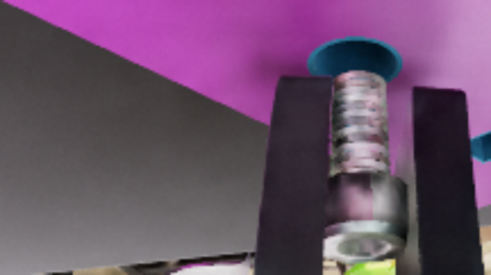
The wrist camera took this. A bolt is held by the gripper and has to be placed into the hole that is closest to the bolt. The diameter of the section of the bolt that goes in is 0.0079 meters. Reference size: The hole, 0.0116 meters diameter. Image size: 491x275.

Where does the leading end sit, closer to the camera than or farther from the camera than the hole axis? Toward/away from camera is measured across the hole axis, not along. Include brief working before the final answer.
Leading end at (357, 86), hole at (354, 65)
Gap along the axis ≈ 1.9 mm
Pushed straight in, it lands at (357, 75)
Its miss has a component of 10.6 px farther from the camera
Scale that way ≈ 3.93 px/mm
Offset = 10.6 / 3.93 = 2.7 mm
Answer: farther
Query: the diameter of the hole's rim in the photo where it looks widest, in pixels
85
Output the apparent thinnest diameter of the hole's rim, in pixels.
47
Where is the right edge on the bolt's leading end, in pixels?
(386, 85)
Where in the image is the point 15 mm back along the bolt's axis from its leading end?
(361, 184)
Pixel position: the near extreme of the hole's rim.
(354, 40)
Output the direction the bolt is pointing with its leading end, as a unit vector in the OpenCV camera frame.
[-0.01, -0.85, 0.53]
